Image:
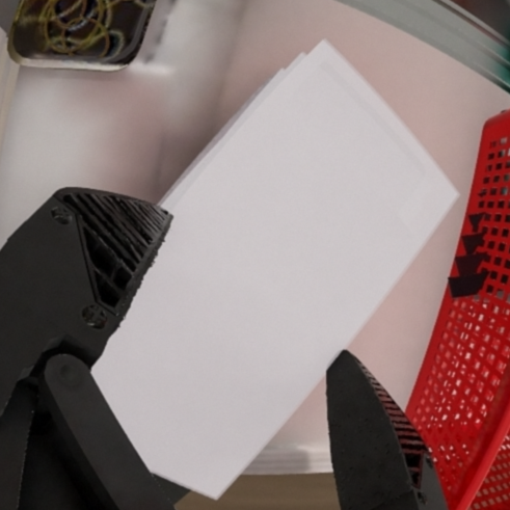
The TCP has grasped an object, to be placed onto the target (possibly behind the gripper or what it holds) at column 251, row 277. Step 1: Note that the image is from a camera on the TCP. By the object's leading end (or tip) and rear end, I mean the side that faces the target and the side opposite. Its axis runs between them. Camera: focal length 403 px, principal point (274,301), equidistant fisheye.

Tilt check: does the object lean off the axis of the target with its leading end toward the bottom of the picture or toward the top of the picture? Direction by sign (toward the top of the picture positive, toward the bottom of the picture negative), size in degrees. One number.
-1.3
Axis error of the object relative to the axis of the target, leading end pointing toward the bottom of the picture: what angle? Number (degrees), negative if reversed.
+1.3
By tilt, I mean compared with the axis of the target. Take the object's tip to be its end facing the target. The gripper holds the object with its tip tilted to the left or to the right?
The tip is tilted to the left.
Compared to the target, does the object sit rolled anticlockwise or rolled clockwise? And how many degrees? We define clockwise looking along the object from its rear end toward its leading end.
1.1° clockwise
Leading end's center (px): (262,292)
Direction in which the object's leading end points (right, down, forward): [-0.31, -0.28, 0.91]
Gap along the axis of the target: 21 mm
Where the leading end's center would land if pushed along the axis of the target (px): (249,277)
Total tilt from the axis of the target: 2.1°
